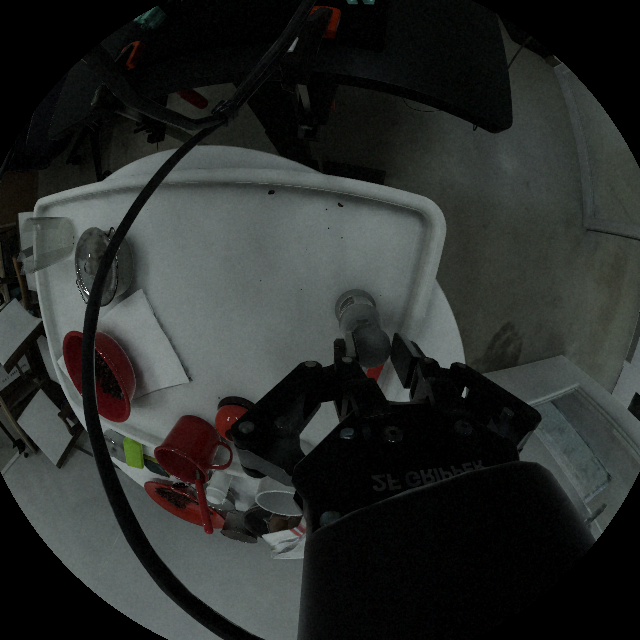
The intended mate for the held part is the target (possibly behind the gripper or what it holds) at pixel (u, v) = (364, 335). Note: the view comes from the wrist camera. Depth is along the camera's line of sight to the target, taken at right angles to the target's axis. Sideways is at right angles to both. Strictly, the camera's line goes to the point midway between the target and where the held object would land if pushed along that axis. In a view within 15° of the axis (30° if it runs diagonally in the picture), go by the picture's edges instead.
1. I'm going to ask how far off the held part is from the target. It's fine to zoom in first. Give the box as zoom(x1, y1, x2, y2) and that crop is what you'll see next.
zoom(310, 270, 410, 370)
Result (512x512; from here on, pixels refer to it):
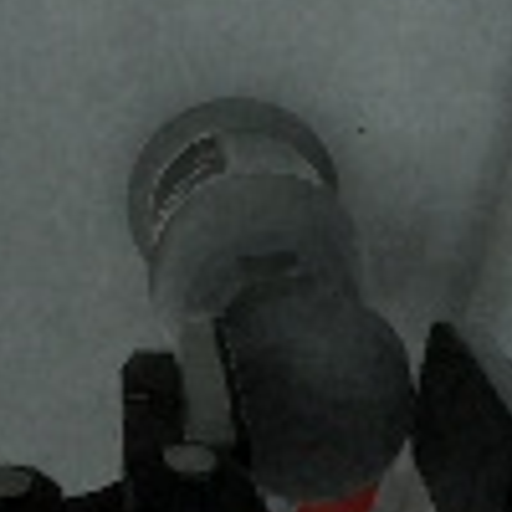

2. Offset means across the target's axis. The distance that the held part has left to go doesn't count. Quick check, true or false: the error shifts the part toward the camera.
True

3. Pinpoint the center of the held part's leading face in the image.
(308, 390)

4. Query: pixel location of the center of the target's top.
(278, 335)

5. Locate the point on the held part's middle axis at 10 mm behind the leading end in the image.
(320, 425)

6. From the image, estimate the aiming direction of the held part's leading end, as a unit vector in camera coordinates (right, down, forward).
[0.02, -0.37, 0.93]

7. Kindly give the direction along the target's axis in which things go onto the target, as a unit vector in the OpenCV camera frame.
[0.03, -0.36, 0.93]

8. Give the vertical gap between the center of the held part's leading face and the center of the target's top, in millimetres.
23.5 mm

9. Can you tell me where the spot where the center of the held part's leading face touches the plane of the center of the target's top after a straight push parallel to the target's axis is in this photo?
(285, 322)

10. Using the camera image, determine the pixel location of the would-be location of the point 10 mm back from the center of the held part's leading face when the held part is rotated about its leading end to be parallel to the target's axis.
(320, 424)
